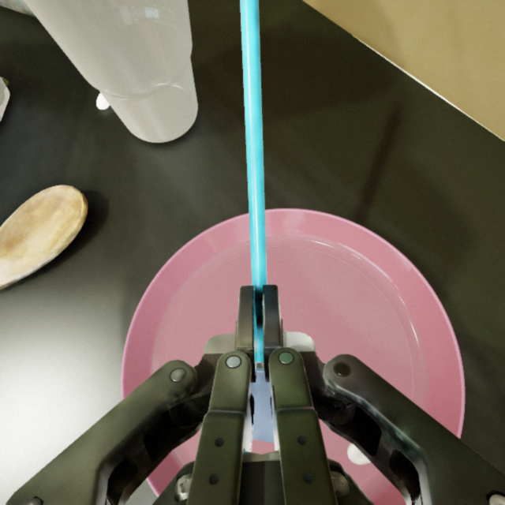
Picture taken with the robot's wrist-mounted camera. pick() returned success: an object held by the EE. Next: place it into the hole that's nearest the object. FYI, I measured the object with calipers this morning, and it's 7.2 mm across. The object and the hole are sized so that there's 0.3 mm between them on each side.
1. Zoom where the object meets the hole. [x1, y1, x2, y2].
[200, 300, 300, 400]
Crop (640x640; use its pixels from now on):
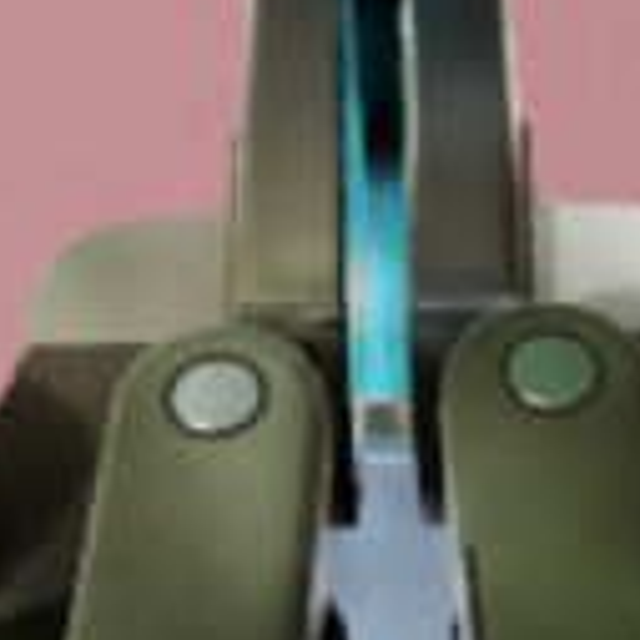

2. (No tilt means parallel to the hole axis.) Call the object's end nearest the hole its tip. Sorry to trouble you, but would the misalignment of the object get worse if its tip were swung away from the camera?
Yes

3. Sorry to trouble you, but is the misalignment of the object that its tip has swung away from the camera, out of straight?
Yes

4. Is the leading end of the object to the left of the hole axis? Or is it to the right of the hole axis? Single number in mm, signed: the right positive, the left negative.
0.2
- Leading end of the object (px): [400, 378]
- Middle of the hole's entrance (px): [398, 418]
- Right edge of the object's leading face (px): [445, 377]
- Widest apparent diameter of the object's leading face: 91 px
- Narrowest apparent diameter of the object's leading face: 50 px
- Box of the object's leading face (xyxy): [354, 354, 445, 404]
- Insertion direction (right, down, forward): [0.03, 1.00, 0.03]
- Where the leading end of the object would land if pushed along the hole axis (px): [400, 404]
